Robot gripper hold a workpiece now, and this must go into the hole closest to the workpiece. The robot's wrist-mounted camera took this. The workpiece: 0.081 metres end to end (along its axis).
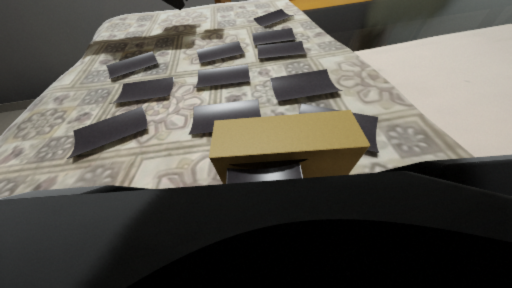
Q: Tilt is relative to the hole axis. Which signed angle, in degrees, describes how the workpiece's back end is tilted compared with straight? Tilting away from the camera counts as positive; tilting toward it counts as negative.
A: +8°
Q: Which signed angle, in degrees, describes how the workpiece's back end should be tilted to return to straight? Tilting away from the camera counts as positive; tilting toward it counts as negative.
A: -8°
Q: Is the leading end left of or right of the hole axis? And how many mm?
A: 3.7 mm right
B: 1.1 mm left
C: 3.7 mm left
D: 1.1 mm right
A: C
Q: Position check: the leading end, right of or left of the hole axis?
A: Left
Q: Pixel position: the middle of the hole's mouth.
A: (268, 165)
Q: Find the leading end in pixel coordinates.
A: (263, 167)
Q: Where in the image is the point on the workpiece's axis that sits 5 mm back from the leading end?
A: (263, 174)
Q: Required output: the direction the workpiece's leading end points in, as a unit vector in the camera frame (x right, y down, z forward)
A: [-0.05, -0.86, 0.50]
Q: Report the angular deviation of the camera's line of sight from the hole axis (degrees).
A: 60°
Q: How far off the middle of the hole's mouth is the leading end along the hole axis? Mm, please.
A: 1.0 mm
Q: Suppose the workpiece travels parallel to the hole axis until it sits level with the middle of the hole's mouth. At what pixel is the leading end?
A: (263, 165)
